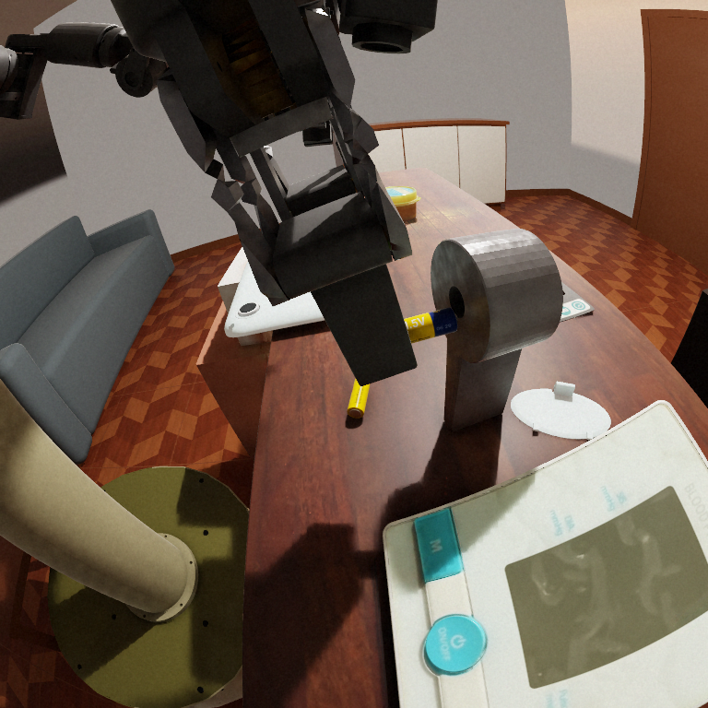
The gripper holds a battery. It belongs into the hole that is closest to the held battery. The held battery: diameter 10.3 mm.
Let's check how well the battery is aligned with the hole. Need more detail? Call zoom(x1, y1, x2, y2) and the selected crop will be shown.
zoom(390, 240, 500, 350)
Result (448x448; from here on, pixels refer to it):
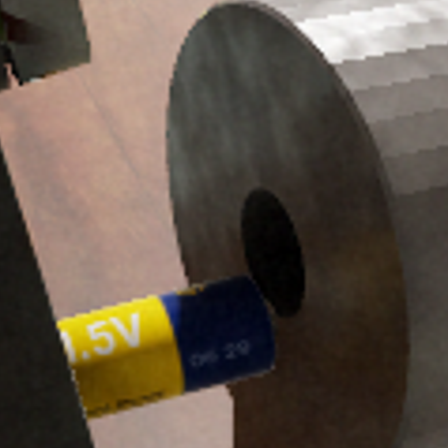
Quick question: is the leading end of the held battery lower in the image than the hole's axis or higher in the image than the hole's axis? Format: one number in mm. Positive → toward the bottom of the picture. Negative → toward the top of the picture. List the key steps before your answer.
Leading end at (273, 318), hole at (272, 253)
Gap along the axis ≈ 2.9 mm
Pushed straight in, it lands at (298, 311)
Its miss has a component of 63.0 px toward the bottom of the picture
Scale that way ≈ 9.83 px/mm
Offset = 63.0 / 9.83 = 6.4 mm
Final answer: +6.4
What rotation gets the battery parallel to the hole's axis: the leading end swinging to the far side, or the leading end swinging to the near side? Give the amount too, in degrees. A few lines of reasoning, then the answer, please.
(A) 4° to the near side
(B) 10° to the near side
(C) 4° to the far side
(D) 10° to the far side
If it were straight, the battery would be seen about 66° from end-on
It's seen about 76° from end-on
Its rear end leans 76 - 66 = 10° to the far side, so its leading end points to the near side
Final answer: D
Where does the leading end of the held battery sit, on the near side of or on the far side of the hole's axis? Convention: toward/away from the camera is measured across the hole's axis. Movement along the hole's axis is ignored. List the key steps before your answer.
Leading end at (273, 318), hole at (272, 253)
Gap along the axis ≈ 2.9 mm
Pushed straight in, it lands at (298, 311)
Its miss has a component of 10.6 px to the near side
Scale that way ≈ 4.11 px/mm
Offset = 10.6 / 4.11 = 2.6 mm
Final answer: near side
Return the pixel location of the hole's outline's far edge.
(246, 261)
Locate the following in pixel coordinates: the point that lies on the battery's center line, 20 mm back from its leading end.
(82, 368)
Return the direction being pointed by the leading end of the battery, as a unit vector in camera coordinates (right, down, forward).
[0.96, -0.26, -0.07]
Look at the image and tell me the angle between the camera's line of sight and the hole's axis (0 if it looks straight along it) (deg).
65°
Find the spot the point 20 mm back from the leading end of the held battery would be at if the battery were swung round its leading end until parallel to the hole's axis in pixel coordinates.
(88, 365)
